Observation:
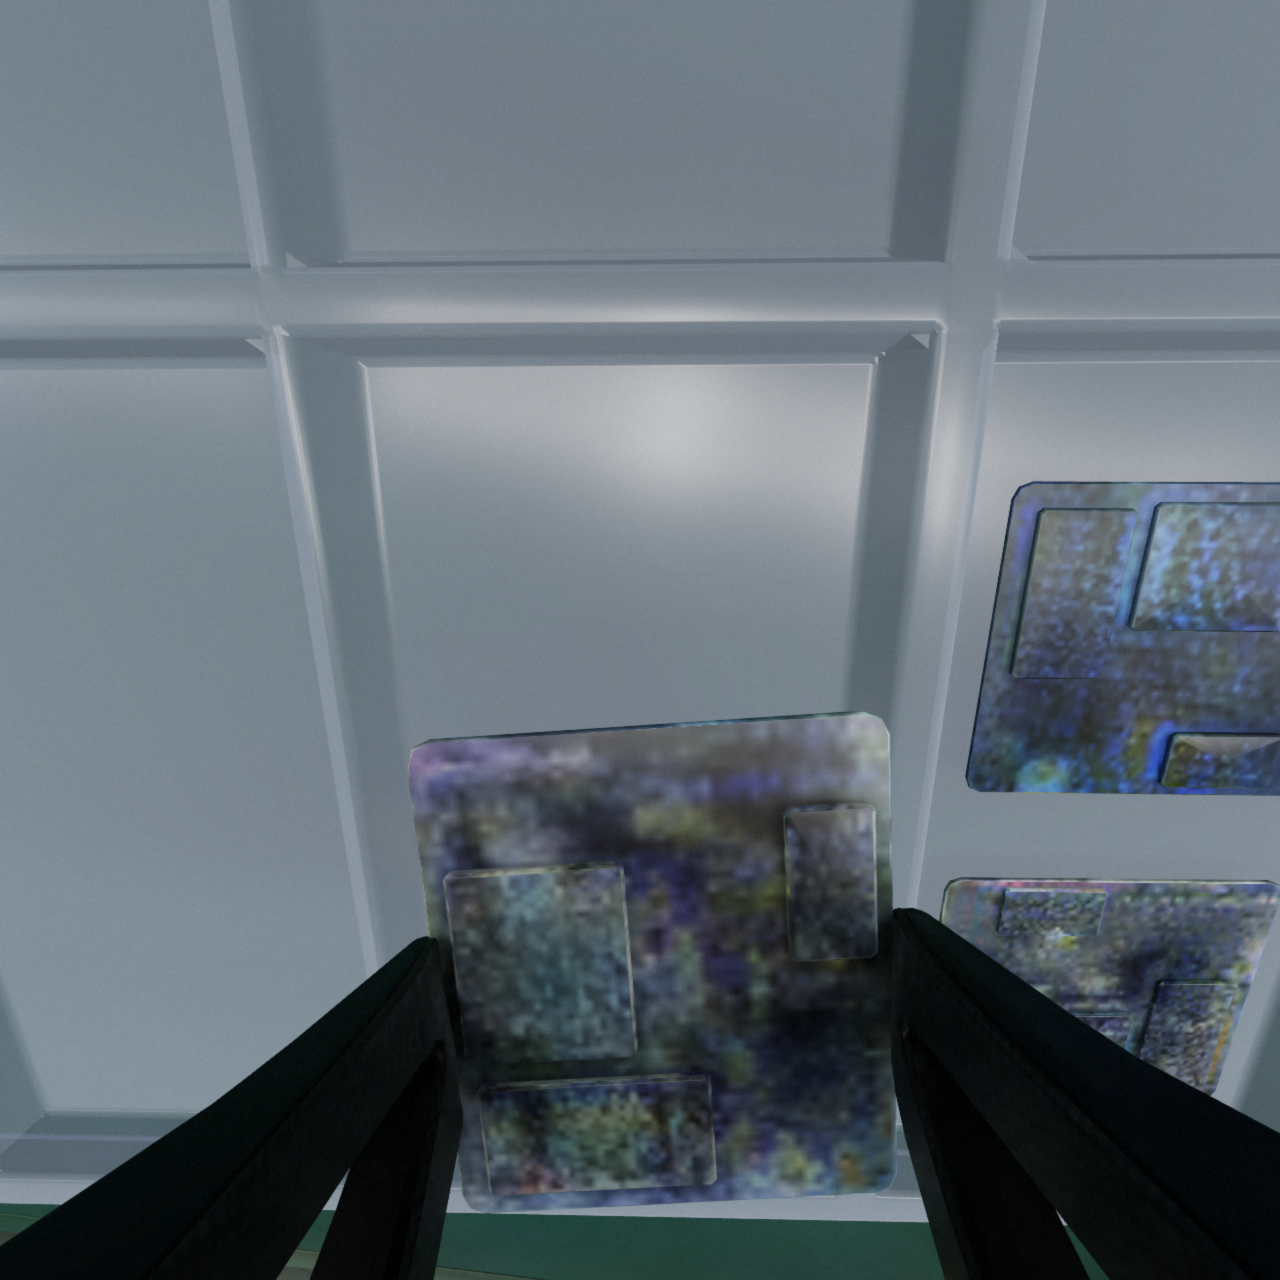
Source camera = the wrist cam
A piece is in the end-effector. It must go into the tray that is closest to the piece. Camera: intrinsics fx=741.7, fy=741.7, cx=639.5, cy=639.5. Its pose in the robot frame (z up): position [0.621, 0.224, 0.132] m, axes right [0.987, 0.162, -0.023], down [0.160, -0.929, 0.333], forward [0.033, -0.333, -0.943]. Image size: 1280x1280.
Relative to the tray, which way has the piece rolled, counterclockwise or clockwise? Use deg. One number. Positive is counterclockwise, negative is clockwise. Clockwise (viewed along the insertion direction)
4

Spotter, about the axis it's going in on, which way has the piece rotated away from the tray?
Counterclockwise

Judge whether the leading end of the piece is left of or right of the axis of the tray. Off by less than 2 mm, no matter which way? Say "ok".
right

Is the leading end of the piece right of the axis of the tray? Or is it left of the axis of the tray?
right

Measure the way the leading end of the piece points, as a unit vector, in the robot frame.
[0.02, -0.17, -0.98]

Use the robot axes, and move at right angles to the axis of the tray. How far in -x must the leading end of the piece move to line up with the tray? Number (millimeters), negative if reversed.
6.0

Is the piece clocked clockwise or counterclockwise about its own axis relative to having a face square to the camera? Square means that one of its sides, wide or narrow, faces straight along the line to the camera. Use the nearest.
counterclockwise

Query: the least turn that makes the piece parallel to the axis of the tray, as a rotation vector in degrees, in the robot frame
[10, 1, 0]

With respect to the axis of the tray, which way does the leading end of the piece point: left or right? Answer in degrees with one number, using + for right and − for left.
0

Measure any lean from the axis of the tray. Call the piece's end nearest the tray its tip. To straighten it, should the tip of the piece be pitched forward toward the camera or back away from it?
The tip should be pitched forward toward the camera.

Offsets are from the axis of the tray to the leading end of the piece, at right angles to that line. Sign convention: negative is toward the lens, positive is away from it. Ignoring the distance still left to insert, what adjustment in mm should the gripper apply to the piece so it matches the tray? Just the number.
8.3

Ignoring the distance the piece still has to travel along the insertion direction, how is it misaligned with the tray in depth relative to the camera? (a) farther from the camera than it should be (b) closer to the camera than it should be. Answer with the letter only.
b

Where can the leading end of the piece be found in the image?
[663, 974]

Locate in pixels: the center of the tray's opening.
[619, 855]

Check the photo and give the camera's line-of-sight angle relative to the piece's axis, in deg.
34°

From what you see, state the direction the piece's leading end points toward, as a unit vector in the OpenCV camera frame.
[0.01, -0.16, 0.99]

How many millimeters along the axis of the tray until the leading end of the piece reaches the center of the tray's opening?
36.1 mm

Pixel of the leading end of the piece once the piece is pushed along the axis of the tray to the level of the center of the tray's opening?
[661, 816]
